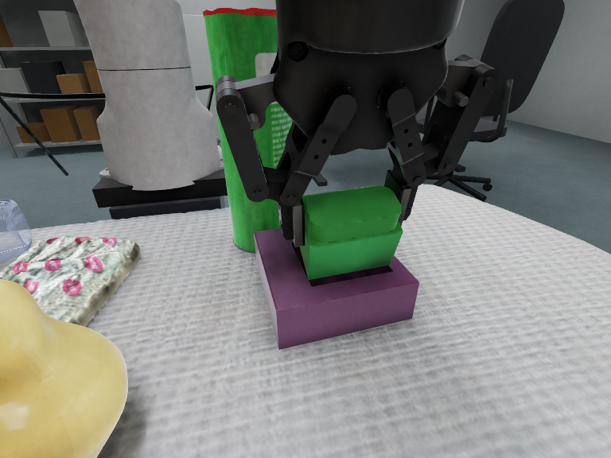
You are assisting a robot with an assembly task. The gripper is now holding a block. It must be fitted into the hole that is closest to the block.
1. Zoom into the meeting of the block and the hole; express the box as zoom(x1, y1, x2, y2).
zoom(250, 160, 420, 330)
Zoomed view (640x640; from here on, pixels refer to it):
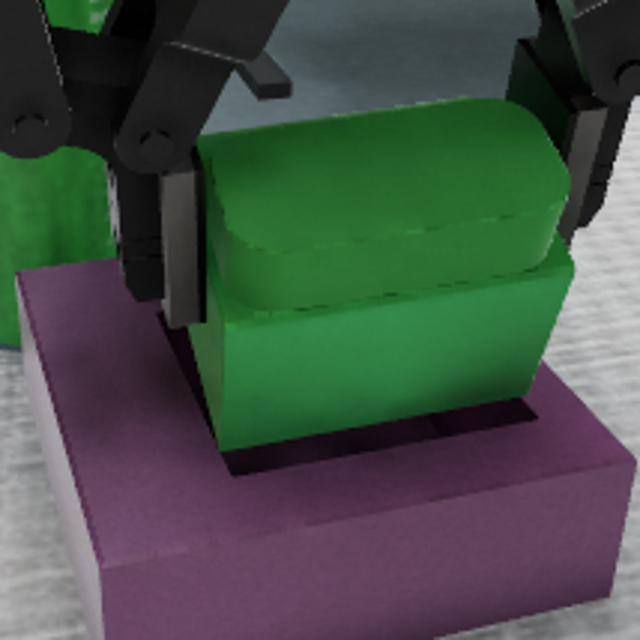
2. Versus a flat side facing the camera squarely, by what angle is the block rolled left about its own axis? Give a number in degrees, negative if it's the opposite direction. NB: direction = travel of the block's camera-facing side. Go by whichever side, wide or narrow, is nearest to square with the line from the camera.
-23
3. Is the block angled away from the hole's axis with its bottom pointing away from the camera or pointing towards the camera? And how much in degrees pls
away, 21°
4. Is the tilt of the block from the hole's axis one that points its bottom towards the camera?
no
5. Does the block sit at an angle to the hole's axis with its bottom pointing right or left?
left
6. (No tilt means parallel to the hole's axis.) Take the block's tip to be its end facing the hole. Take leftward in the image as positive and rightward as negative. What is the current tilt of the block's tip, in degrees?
4°
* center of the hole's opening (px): [334, 362]
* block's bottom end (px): [333, 302]
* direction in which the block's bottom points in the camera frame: [-0.01, 0.63, 0.77]
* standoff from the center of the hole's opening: 14 mm
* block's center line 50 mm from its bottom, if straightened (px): [344, 67]
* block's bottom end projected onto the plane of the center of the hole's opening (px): [331, 361]
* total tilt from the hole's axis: 22°
